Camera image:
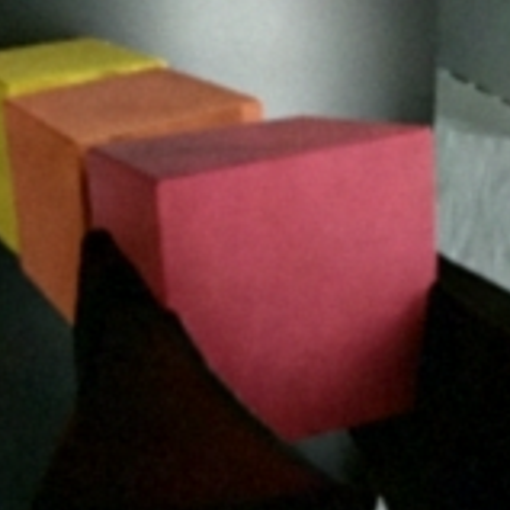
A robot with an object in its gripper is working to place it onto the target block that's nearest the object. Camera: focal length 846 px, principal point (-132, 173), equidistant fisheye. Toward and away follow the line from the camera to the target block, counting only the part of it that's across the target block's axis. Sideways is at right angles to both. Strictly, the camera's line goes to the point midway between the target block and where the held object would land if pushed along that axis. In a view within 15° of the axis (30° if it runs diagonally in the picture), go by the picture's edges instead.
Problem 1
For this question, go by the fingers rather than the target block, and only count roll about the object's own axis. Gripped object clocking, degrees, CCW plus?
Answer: +5°

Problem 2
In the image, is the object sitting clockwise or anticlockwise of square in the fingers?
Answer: anticlockwise

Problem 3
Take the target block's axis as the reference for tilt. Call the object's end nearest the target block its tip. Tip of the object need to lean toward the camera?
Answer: Yes

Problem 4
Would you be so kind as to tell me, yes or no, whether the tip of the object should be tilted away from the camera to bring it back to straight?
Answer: No

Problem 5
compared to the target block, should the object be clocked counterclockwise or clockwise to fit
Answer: counterclockwise
